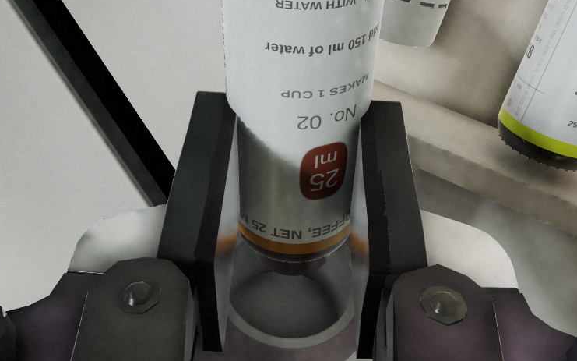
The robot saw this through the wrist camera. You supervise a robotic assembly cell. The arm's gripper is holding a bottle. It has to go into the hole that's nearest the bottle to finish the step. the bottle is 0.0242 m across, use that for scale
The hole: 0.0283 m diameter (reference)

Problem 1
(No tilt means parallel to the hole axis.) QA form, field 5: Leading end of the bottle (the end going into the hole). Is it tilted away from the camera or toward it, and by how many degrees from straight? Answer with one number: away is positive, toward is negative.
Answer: -9.1°
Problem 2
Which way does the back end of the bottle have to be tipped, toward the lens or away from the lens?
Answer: Toward the lens
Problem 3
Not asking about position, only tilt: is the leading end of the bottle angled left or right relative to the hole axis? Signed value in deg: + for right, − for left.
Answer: +4.6
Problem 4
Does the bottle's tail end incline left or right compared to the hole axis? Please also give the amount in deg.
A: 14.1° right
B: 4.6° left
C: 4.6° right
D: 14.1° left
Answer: B
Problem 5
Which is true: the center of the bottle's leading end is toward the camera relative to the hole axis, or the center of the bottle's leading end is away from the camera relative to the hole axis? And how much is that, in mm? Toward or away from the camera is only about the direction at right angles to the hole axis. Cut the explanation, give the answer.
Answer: 1.6 mm away
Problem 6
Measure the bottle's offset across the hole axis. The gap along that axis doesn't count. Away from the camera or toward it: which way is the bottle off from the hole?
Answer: away
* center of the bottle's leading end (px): (292, 245)
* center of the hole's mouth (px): (289, 277)
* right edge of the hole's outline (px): (352, 288)
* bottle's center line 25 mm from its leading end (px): (296, 152)
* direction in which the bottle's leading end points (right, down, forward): [-0.02, 0.75, 0.66]
